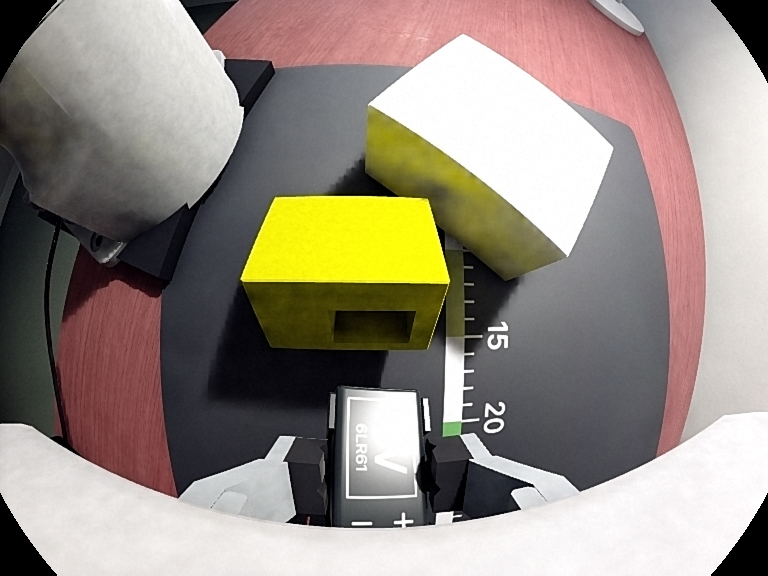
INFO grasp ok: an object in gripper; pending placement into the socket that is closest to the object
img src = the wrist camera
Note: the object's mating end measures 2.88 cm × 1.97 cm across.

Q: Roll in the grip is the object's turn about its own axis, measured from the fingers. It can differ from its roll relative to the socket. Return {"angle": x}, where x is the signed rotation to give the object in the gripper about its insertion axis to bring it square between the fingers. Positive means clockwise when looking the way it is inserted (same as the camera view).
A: {"angle": -11}

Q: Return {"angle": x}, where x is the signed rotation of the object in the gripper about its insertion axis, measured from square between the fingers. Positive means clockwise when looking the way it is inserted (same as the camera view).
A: {"angle": 11}

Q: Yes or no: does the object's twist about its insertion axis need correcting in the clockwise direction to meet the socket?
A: No

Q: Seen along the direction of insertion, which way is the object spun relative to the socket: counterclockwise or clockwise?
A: It's spun clockwise.

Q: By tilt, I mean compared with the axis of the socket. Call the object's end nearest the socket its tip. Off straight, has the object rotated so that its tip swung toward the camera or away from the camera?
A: Toward the camera
